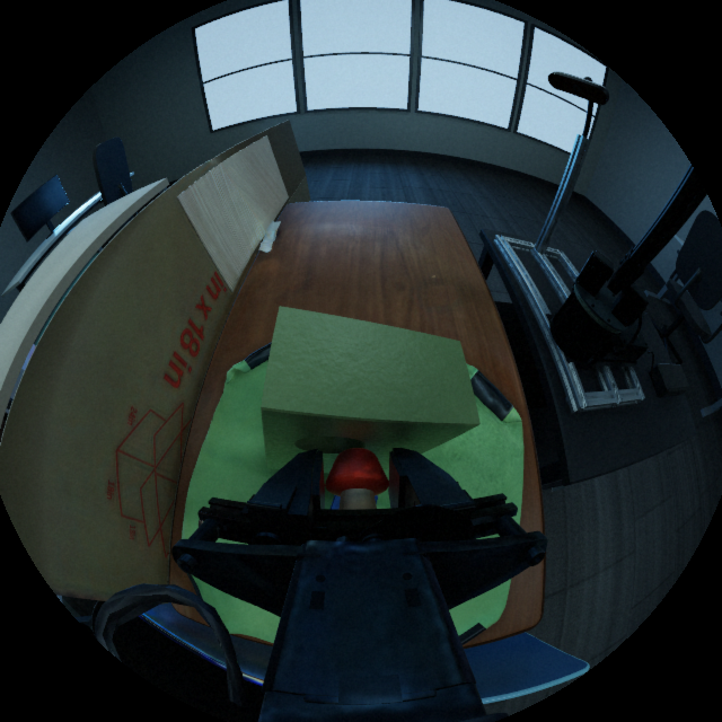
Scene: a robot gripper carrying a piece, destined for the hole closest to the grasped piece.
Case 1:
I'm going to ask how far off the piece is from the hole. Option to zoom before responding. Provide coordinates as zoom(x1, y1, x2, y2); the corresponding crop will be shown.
zoom(270, 390, 490, 610)
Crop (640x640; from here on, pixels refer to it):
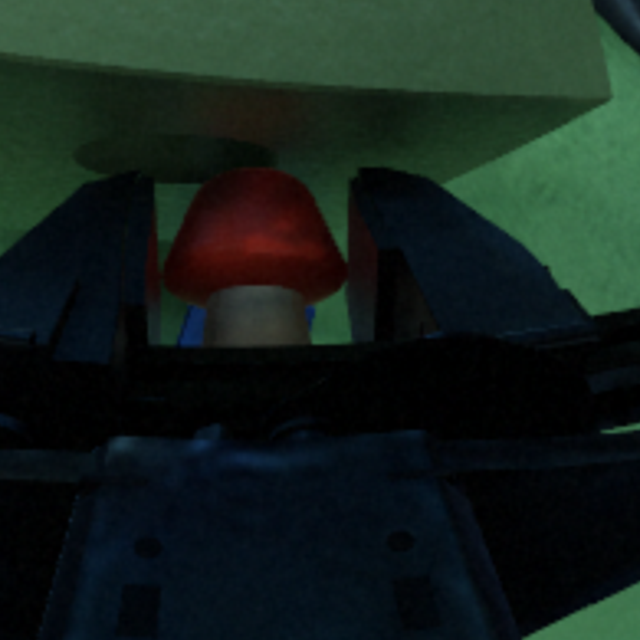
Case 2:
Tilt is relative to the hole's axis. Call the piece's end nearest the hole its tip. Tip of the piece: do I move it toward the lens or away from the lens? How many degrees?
Toward the lens, 15°
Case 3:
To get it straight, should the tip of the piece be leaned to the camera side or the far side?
Lean it 15° to the camera side.
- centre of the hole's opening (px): (175, 162)
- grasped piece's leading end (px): (252, 182)
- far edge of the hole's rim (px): (180, 184)
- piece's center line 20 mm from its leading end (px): (255, 307)
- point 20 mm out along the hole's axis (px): (175, 291)
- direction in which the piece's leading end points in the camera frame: [-0.03, -0.68, 0.73]
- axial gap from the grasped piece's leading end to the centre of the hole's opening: 3.3 mm
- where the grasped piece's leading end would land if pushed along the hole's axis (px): (251, 161)
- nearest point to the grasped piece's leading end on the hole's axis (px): (175, 183)
